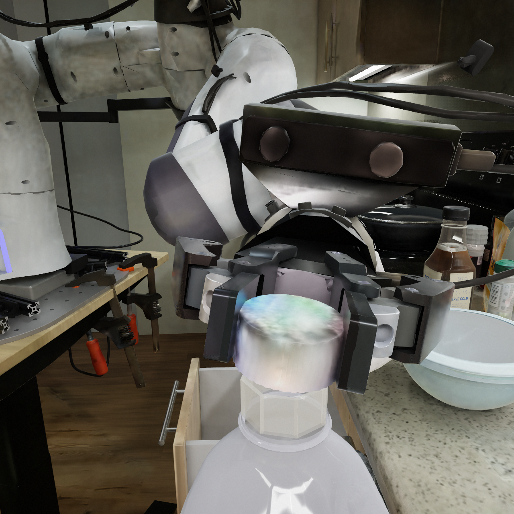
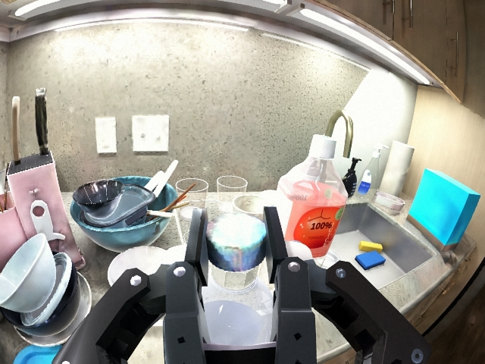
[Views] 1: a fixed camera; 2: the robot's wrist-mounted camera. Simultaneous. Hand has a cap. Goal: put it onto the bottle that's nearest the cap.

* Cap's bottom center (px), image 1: [286, 360]
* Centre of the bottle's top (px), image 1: [285, 374]
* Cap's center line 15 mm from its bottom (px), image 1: [292, 317]
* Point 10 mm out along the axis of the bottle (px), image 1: [285, 345]
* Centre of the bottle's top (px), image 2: [236, 256]
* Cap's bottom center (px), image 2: [236, 251]
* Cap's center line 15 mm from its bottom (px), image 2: [235, 229]
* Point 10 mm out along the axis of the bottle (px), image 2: [237, 243]
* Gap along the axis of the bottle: 4.5 mm
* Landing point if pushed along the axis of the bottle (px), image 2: [235, 256]
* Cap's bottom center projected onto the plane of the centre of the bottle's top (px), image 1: [286, 373]

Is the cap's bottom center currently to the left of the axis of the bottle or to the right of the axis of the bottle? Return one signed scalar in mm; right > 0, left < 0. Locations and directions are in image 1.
+0.3

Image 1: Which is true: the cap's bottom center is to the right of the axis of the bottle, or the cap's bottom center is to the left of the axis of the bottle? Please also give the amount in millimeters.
Right, 0.3 mm

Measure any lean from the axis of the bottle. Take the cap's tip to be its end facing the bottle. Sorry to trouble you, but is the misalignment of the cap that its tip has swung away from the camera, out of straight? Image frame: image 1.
Yes

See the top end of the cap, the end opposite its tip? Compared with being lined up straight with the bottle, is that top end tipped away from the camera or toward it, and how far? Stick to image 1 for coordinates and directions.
Toward the camera, 2 degrees.

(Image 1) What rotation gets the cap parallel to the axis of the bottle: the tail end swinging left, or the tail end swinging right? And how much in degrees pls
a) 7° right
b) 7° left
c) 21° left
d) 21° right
b

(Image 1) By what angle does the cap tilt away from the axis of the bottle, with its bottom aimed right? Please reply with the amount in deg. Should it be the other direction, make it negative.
-7

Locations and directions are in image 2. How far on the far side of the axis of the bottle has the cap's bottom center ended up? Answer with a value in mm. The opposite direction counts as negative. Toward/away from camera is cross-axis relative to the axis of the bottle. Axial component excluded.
-0.5
